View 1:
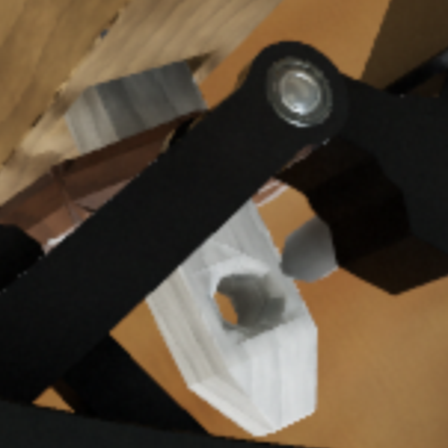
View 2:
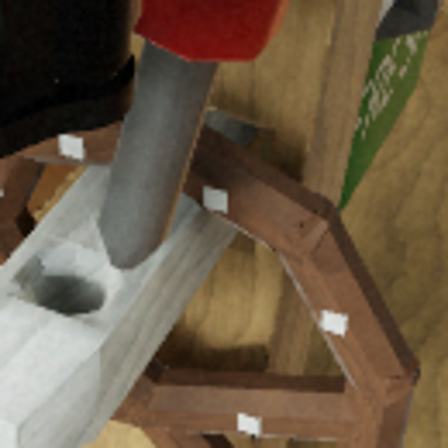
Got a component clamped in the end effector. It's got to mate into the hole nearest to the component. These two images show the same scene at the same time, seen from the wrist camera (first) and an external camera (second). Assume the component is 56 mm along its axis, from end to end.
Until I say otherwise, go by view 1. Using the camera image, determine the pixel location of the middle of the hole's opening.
(247, 295)
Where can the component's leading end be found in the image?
(288, 268)
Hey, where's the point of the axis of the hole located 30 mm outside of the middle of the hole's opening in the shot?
(372, 223)
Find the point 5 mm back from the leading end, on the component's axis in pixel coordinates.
(310, 253)
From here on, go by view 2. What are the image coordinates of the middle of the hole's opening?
(71, 279)
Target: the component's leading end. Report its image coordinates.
(122, 262)
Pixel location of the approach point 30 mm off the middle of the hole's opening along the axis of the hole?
(88, 2)
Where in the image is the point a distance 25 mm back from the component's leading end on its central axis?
(187, 37)
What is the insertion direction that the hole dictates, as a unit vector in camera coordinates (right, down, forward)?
[-0.19, 0.73, 0.66]
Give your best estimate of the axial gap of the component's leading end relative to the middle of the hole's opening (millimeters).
3.5 mm
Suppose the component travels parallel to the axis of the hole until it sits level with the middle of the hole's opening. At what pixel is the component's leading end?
(120, 291)
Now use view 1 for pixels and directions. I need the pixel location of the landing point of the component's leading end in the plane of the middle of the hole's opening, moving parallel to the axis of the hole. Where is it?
(276, 276)
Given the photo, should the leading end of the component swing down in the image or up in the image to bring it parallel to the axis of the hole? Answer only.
up
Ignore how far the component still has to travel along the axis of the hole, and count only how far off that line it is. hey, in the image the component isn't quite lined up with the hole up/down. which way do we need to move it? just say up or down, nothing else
down
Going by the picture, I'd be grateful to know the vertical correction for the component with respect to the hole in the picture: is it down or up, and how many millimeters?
Down, 3.2 mm
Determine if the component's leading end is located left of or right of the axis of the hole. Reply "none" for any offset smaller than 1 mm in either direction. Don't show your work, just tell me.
right
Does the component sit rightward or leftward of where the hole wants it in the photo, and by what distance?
Rightward, 3.4 mm
